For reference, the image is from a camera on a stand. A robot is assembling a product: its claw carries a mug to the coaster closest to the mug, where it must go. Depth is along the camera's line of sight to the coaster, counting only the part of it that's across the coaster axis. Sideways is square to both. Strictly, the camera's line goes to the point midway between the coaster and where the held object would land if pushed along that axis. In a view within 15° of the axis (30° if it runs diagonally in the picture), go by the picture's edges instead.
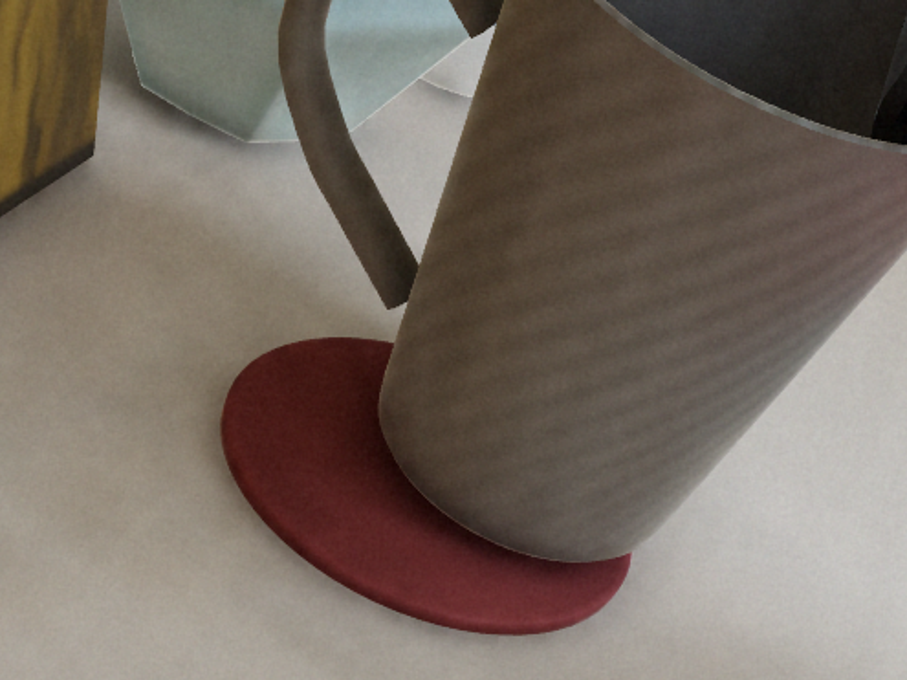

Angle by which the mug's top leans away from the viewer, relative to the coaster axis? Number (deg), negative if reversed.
-3
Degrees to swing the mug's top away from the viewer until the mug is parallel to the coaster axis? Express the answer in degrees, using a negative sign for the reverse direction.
3
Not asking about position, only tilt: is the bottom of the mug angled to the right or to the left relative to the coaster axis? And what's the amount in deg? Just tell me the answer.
1° left
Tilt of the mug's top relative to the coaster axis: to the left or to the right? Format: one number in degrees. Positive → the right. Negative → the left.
1
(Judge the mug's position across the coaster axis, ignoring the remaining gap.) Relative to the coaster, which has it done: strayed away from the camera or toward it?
away
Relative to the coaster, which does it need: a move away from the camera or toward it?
toward
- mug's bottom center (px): (519, 457)
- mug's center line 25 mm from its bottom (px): (570, 363)
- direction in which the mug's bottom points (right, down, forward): [-0.30, 0.64, 0.71]
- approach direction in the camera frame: [-0.31, 0.68, 0.67]
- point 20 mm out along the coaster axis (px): (471, 391)
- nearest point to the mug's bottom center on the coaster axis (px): (440, 455)
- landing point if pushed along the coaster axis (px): (511, 471)
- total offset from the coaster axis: 19.3 mm
